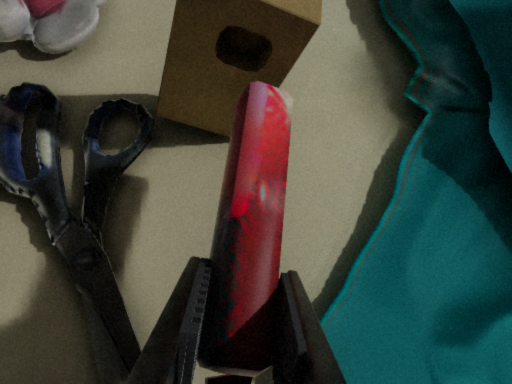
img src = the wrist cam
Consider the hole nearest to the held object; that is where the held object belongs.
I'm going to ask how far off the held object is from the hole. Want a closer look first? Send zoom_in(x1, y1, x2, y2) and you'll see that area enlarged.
zoom_in(140, 30, 430, 320)
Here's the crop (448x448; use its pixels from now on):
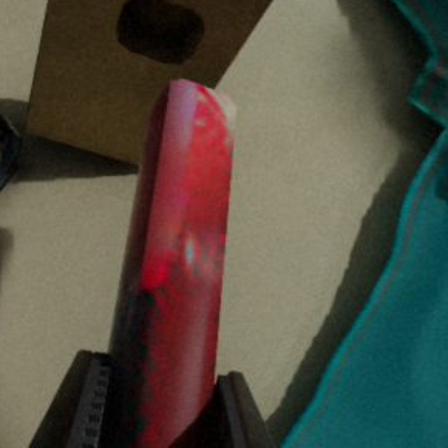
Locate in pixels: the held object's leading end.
[194, 101]
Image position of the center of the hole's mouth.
[159, 31]
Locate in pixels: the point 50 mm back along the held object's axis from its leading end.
[172, 269]
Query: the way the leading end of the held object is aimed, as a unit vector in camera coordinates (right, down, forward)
[0.11, -0.89, 0.44]
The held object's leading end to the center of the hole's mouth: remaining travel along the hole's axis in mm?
18 mm
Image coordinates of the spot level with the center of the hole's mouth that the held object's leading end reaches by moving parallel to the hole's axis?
[200, 52]
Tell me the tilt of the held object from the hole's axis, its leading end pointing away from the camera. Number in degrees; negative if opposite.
0.9
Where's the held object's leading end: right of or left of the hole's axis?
Right
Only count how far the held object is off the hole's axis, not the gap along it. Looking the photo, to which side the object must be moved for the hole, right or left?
Left
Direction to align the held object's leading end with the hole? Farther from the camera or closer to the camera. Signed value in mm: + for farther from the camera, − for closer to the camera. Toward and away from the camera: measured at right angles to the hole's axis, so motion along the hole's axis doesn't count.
-5
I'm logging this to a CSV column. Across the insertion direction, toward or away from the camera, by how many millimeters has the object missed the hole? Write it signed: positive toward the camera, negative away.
-5
